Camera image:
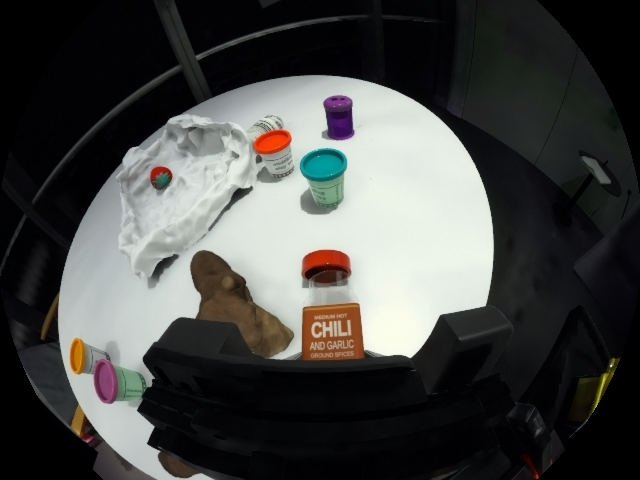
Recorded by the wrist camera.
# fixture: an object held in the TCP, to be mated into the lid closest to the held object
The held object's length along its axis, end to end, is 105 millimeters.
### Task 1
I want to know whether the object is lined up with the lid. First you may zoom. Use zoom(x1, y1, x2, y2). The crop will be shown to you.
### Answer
zoom(290, 240, 430, 380)
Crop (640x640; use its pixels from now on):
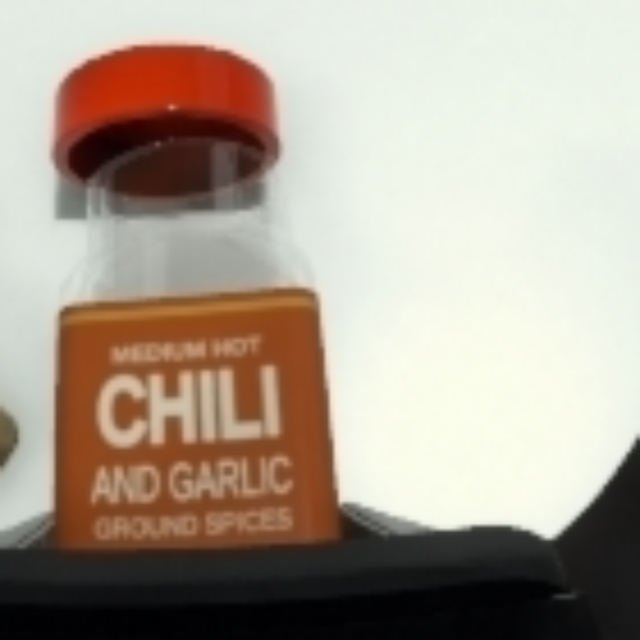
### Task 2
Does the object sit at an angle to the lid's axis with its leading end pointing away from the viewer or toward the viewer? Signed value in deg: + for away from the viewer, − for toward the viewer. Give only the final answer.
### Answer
8.6
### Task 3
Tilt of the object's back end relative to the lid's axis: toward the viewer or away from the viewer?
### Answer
toward
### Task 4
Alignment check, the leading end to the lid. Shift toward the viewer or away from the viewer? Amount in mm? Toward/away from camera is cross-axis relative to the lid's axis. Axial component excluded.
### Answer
Can't tell exactly from this view: probably between 6.0 mm toward and 4.0 mm away. A closer look or another angle would help.
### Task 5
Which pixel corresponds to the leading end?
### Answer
(188, 192)
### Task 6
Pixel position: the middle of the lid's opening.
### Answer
(166, 158)
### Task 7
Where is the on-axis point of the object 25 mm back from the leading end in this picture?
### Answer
(193, 313)
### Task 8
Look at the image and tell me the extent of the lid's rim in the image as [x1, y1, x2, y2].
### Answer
[66, 115, 266, 194]
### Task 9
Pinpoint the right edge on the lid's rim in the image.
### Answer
(267, 155)
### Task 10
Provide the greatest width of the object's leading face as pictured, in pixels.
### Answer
201
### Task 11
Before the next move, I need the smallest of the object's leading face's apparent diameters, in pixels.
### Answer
100
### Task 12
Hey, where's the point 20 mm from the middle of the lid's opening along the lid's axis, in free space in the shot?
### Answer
(168, 258)
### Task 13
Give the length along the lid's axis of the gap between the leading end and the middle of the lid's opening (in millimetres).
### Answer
6.9
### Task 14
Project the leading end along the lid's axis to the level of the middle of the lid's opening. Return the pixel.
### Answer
(187, 158)
